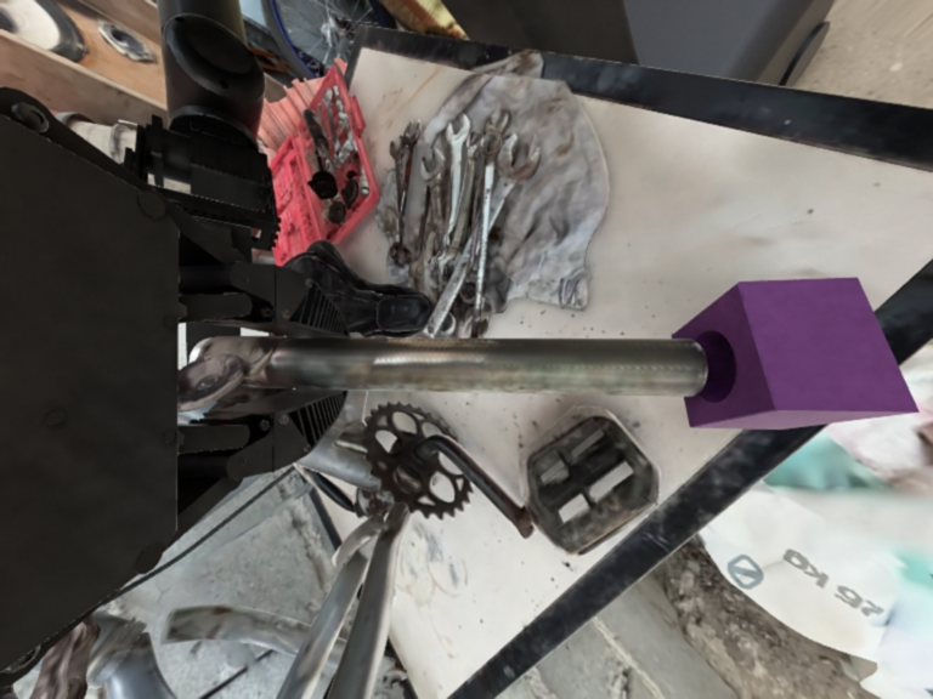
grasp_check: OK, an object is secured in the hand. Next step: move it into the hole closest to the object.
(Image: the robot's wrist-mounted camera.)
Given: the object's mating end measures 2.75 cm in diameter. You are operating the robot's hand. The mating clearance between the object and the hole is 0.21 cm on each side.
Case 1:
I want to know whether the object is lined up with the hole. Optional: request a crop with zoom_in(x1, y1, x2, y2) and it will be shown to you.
zoom_in(390, 140, 750, 500)
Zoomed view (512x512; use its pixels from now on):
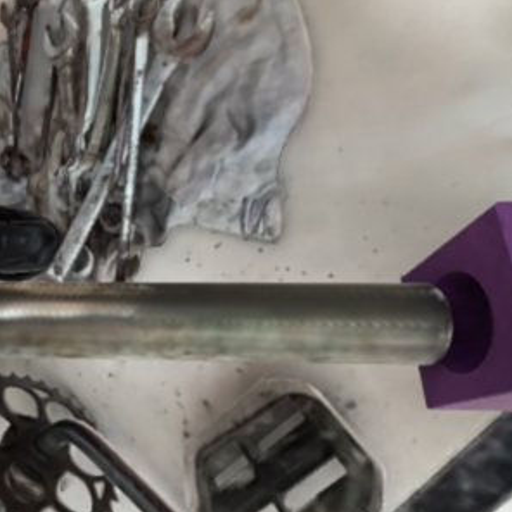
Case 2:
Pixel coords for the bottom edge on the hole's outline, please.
(458, 373)
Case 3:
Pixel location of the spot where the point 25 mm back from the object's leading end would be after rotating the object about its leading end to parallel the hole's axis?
(345, 324)
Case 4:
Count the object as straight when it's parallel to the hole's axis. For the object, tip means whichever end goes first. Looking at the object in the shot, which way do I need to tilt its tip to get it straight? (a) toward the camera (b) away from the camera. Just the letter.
a
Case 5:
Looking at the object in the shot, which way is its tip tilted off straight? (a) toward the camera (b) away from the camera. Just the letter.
b
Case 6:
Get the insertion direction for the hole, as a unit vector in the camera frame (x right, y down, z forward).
[0.99, -0.01, -0.14]
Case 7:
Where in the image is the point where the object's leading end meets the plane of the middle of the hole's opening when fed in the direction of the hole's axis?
(435, 323)
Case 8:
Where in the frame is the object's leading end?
(425, 323)
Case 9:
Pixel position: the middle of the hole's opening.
(455, 322)
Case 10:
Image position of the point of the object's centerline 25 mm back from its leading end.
(347, 323)
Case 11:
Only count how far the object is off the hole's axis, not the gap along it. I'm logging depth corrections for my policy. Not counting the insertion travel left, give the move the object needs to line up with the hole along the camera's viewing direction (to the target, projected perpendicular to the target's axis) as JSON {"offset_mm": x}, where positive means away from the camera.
{"offset_mm": -10.6}
